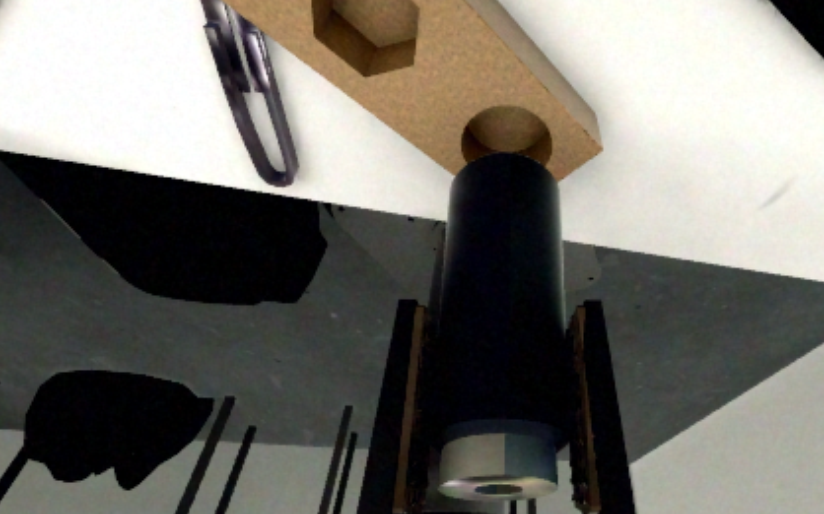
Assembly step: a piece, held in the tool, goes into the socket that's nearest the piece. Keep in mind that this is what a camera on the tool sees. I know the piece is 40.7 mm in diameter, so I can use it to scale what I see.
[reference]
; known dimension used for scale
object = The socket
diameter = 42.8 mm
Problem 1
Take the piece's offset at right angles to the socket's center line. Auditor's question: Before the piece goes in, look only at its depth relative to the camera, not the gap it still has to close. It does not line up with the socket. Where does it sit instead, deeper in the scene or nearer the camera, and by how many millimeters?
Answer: Nearer the camera, 13.8 mm
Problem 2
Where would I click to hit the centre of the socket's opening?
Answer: [506, 147]
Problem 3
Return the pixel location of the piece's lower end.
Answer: [505, 194]
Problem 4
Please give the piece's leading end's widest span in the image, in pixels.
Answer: 105 px
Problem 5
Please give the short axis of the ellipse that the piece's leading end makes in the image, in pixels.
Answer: 80 px
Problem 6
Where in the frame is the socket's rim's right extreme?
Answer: [552, 149]
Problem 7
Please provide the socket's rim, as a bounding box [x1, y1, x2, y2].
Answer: [460, 105, 552, 183]
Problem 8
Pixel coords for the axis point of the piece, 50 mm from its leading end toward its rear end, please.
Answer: [504, 305]
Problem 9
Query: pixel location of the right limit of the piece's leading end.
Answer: [557, 195]
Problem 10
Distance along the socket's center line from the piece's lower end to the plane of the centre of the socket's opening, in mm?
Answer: 49.0 mm
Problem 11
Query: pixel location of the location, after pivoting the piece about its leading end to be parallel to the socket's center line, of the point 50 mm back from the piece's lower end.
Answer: [502, 304]
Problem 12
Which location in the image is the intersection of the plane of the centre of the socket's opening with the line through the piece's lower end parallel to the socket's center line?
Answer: [506, 121]
